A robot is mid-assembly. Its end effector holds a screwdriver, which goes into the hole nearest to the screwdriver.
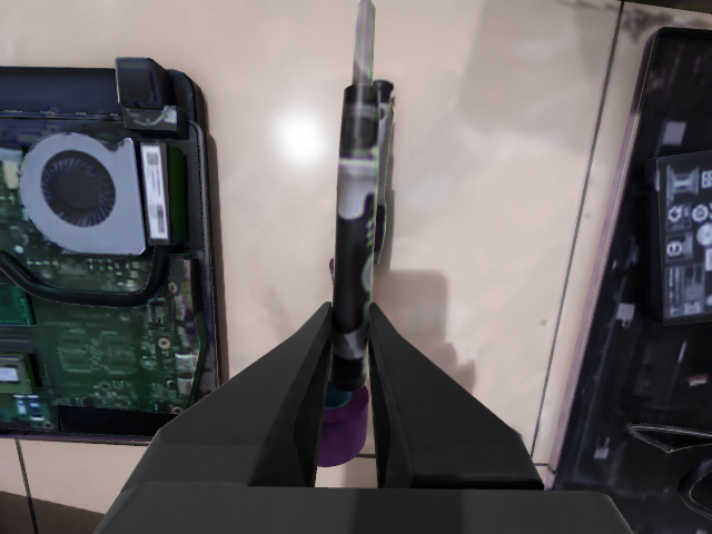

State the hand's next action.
Tilt the screwdriver's back end 9° away from the viewer, pivoting on its leading end. Shift the screwdriver 9 mm to the left and 1 mm away from the viewer. Then guide it straight in.
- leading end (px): [348, 378]
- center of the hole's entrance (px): [329, 392]
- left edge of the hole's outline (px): [309, 392]
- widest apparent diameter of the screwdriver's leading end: 38 px
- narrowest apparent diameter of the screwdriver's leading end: 28 px
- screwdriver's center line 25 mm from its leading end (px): [350, 333]
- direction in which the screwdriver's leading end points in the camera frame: [-0.05, 0.95, 0.32]
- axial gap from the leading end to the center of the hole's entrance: 8 mm
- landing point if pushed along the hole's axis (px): [347, 394]
